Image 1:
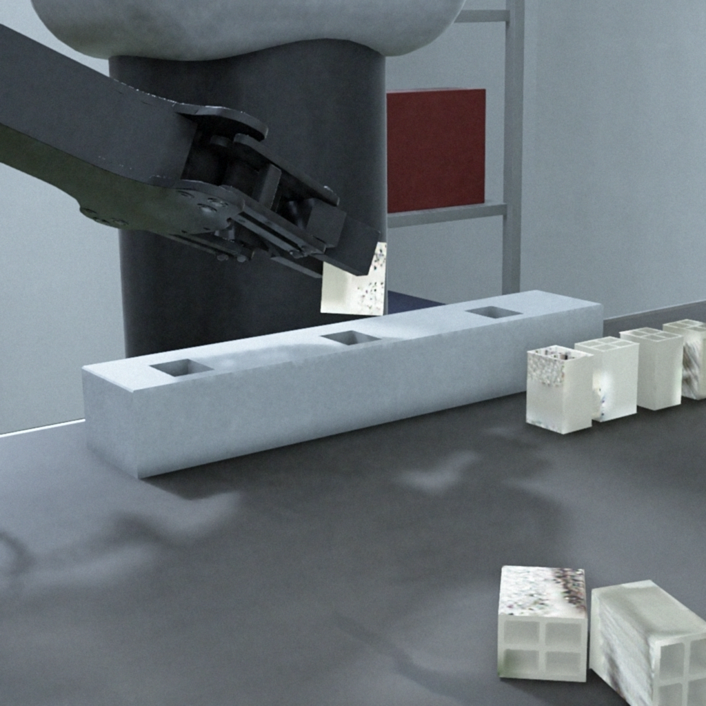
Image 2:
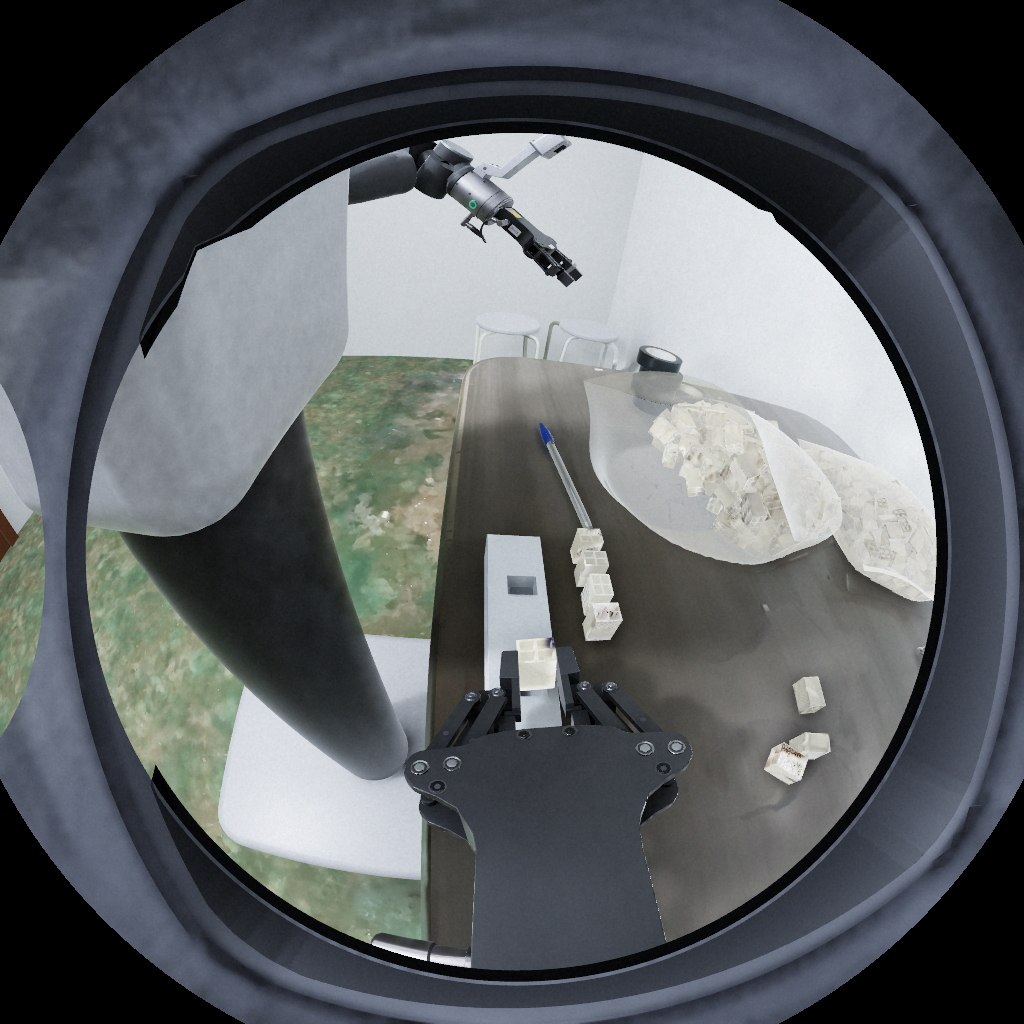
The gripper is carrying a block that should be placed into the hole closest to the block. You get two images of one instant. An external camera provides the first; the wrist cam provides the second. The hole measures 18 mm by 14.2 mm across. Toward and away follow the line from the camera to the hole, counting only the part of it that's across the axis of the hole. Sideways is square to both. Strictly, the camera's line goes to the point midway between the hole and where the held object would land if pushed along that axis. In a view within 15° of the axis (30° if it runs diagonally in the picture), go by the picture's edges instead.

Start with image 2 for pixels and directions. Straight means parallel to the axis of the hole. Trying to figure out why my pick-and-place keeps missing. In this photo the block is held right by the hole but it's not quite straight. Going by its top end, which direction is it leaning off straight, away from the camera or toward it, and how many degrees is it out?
Away from the camera, 6°
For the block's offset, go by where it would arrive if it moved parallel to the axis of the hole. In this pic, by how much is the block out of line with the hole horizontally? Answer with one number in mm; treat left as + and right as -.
-1.6 mm
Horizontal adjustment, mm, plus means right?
-1.6 mm
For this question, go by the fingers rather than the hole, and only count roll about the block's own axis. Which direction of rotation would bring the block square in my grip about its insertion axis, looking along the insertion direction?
Clockwise
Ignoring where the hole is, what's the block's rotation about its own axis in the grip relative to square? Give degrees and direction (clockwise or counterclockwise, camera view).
3° counterclockwise
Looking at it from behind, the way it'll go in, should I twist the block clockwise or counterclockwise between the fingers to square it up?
clockwise
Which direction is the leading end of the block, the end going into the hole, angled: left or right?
right
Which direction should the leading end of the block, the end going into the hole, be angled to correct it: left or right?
left
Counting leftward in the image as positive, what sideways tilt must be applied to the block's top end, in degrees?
-11°
